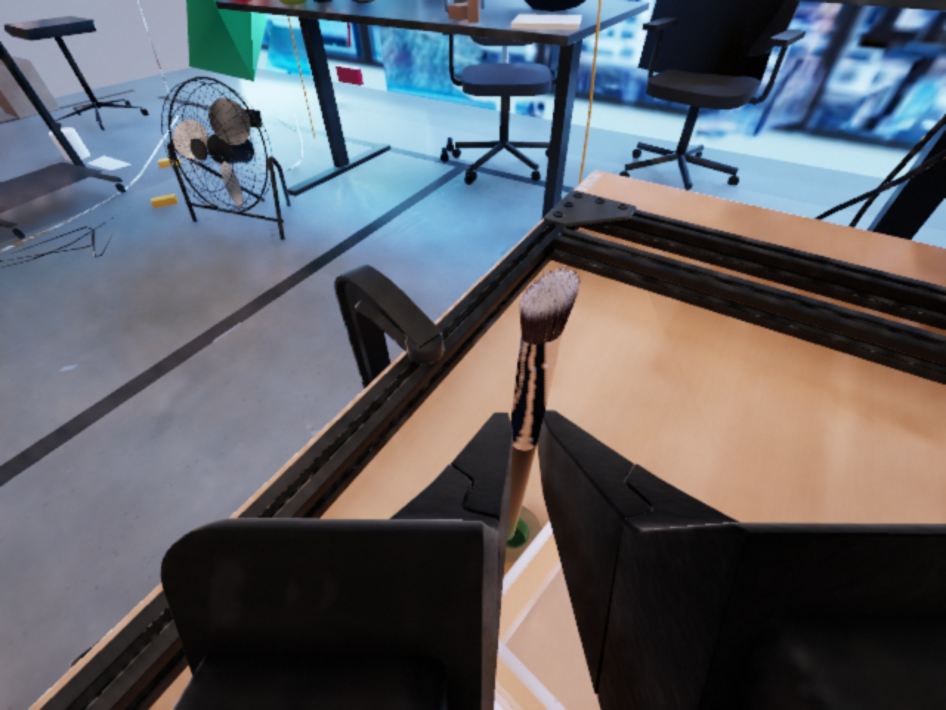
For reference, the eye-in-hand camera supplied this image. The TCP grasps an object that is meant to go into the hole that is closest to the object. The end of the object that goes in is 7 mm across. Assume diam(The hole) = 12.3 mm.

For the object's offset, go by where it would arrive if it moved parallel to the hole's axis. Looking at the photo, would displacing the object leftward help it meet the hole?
No
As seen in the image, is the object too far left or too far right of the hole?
Too far left
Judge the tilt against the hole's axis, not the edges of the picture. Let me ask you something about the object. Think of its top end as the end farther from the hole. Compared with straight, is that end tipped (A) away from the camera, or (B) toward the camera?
B
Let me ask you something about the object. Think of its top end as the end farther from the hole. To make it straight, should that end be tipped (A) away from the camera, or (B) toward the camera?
A
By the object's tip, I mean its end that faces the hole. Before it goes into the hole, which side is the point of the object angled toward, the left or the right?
It's angled toward the left.
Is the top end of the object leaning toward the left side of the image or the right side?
Right side
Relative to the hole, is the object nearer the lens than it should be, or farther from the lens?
Nearer
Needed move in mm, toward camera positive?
-1.9 mm
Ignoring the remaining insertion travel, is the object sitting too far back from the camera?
No.
